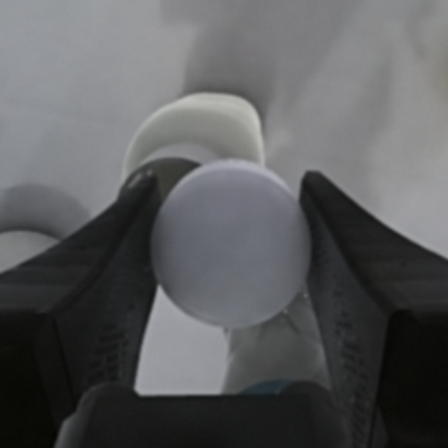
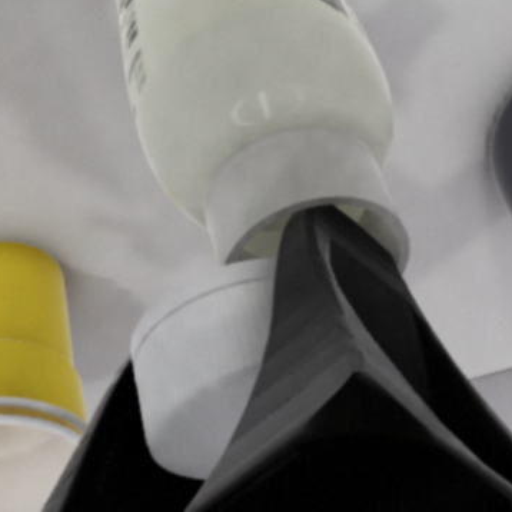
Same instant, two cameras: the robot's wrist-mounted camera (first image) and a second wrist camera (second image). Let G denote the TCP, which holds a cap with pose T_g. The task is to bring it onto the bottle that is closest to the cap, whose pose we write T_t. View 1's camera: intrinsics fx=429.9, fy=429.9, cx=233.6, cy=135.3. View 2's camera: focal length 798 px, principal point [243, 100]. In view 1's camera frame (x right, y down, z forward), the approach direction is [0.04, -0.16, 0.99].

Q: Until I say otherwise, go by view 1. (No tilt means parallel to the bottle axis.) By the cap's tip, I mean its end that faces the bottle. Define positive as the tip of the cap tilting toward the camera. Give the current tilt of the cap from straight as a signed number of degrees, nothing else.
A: -6

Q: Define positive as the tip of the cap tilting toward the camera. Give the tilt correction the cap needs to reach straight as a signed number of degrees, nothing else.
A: 6

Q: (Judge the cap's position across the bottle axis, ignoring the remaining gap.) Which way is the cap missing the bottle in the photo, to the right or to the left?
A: It's missing it to the right.

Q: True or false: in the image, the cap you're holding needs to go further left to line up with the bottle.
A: True
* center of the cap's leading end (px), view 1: [231, 230]
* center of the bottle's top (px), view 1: [173, 215]
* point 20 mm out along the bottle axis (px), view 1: [158, 243]
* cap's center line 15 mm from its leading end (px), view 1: [230, 247]
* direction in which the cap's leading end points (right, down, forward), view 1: [0.01, -0.05, 1.00]
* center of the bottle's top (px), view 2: [316, 268]
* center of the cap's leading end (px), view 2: [242, 330]
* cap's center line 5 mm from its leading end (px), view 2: [249, 355]
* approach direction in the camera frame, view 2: [-0.18, -0.58, 0.80]
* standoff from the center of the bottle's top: 2.9 mm
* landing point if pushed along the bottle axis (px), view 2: [239, 317]
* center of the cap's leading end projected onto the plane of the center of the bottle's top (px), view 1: [232, 226]
